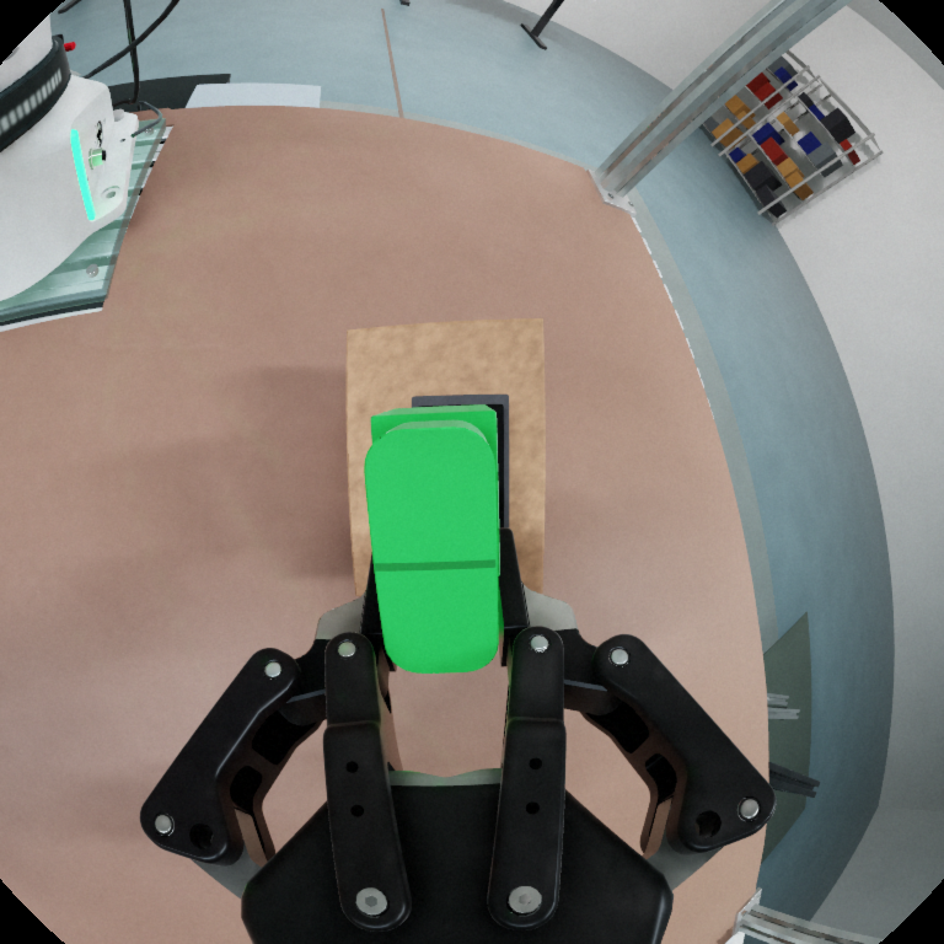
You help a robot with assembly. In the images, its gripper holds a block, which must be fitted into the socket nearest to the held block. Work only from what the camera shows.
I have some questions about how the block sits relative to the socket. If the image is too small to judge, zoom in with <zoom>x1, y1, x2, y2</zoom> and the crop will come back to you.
<zoom>290, 290, 620, 620</zoom>
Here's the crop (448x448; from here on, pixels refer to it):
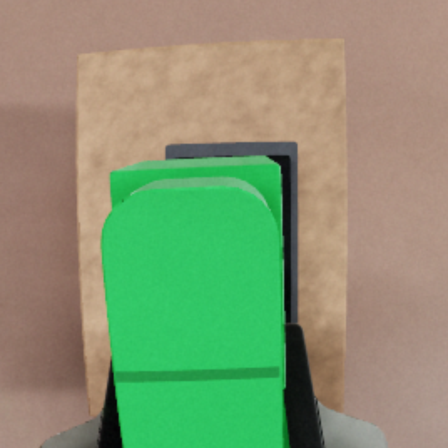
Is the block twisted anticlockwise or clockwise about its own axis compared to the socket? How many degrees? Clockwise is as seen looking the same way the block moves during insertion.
1° anticlockwise
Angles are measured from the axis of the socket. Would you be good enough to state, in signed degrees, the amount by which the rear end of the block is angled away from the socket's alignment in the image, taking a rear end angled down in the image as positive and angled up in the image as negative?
+6°
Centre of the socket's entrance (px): (231, 267)
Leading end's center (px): (209, 284)
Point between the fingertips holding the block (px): (209, 352)
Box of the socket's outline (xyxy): [171, 154, 290, 376]
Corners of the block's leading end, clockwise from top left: (138, 161), (267, 155), (274, 395), (157, 399)
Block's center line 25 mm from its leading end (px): (205, 315)
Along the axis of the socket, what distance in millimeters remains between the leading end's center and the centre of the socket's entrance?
Can't tell exactly from nearly end-on: roughly 22 to 41 mm. A look from the side would help.
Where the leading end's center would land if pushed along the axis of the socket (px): (231, 267)
